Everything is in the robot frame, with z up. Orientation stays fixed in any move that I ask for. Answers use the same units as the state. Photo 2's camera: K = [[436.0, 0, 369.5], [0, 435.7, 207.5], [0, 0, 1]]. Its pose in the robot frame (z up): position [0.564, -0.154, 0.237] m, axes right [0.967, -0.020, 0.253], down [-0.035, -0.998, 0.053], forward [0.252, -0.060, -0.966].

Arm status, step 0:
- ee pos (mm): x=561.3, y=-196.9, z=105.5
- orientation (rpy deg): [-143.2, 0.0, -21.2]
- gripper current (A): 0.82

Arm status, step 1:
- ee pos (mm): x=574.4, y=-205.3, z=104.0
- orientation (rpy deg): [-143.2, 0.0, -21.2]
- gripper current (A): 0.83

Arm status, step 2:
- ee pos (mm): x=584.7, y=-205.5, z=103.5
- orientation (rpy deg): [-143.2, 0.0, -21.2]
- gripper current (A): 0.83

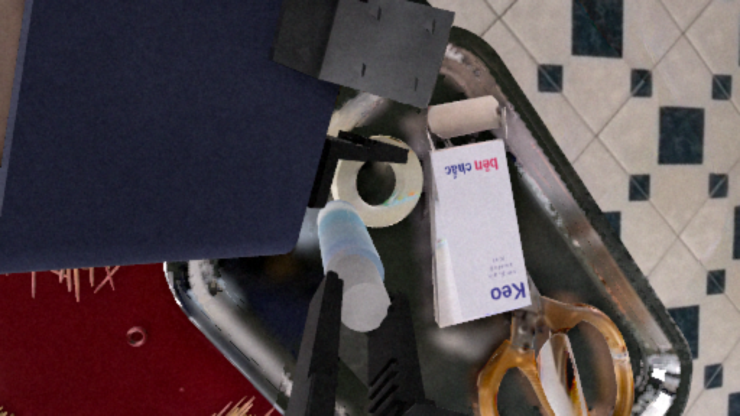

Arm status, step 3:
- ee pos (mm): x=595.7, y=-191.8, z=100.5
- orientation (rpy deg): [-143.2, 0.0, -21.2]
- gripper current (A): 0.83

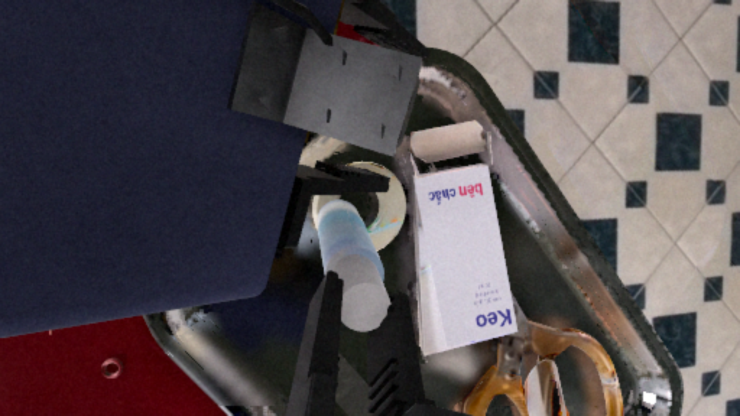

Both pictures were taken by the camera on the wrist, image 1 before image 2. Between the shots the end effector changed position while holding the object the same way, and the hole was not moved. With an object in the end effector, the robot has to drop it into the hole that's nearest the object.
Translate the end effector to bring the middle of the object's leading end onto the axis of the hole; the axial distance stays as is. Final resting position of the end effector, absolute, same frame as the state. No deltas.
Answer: x=609.6, y=-186.7, z=100.5
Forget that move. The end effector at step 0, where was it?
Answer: x=561.3, y=-196.9, z=105.5
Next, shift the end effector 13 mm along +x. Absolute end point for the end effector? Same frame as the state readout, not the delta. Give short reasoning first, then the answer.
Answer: Now at x=595.7, y=-191.8, z=100.5
Move by x=13.0, y=0.0, z=0.0
x: 595.7 + 13.0 = 608.7
y: -191.8 + 0.0 = -191.8
z: 100.5 + 0.0 = 100.5
So: x=608.7, y=-191.8, z=100.5
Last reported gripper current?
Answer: 0.83 A
